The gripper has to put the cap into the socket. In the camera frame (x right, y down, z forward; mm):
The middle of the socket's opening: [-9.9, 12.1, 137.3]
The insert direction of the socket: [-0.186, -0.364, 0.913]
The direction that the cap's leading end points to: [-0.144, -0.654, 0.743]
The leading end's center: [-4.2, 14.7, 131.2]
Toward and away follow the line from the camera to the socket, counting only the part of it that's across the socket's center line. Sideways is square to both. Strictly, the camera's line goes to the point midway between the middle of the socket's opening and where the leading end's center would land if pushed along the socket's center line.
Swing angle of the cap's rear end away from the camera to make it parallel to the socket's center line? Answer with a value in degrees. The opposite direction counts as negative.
-18

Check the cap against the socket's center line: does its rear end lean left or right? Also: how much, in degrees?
Left, 6 degrees

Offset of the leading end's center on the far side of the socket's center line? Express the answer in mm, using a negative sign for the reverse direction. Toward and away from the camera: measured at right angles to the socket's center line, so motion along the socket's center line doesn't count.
1.2

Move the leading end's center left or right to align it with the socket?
Left
